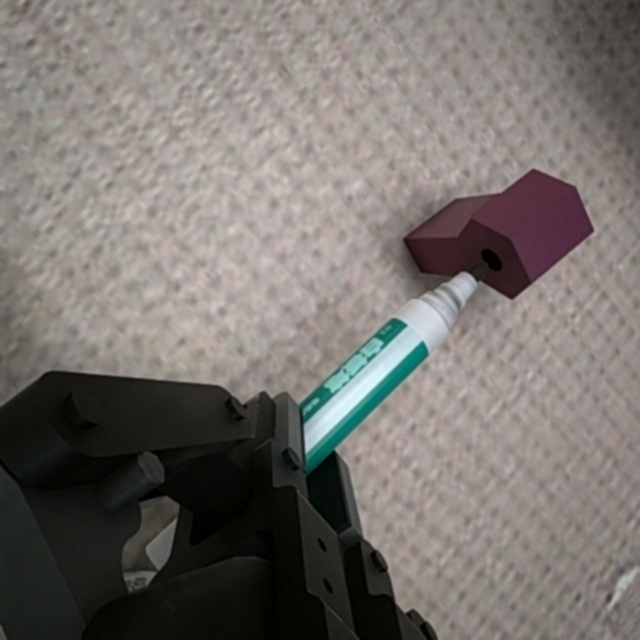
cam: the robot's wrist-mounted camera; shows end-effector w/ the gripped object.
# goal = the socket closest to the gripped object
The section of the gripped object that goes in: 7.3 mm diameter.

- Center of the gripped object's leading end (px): x=485, y=263
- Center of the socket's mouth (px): x=491, y=260
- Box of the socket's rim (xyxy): [481, 248, 502, 271]
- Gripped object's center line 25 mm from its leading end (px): x=432, y=314
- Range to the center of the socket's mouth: 20.3 cm
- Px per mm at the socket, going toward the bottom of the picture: 3.2
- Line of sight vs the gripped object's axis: 60°
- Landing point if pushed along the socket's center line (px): x=491, y=259
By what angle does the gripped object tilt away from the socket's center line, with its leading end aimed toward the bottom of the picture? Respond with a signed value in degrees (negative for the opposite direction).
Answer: -4
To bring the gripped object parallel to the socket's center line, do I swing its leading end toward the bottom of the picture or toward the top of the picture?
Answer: Down
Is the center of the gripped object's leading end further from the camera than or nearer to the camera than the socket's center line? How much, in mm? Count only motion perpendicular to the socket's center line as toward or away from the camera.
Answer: 0.5 mm nearer
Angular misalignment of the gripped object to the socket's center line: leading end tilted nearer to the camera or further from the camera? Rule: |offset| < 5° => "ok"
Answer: ok
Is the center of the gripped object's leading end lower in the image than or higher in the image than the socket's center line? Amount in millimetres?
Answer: 0.2 mm higher
